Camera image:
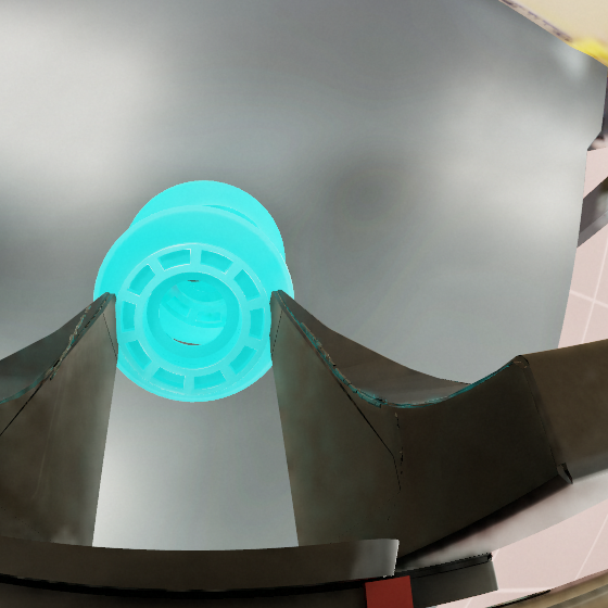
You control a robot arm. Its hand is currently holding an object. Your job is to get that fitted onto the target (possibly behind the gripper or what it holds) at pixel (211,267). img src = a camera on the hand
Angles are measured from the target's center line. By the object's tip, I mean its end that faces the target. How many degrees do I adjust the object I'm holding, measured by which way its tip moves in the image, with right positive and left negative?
-5.3°

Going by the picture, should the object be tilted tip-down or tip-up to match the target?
tip-down

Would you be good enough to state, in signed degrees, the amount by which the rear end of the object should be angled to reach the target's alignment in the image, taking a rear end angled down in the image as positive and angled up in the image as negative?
-1.7°

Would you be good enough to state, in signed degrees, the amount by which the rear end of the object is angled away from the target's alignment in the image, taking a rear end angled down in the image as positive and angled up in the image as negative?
+1.7°

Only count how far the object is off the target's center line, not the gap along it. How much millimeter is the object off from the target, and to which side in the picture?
7.1 mm to the left

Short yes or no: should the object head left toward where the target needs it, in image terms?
No

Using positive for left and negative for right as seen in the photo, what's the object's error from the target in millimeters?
+7.1 mm

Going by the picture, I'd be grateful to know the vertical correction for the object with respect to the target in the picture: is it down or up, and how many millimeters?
Up, 11.2 mm

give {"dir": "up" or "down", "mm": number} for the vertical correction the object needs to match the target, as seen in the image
{"dir": "up", "mm": 11.2}

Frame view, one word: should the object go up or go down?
up
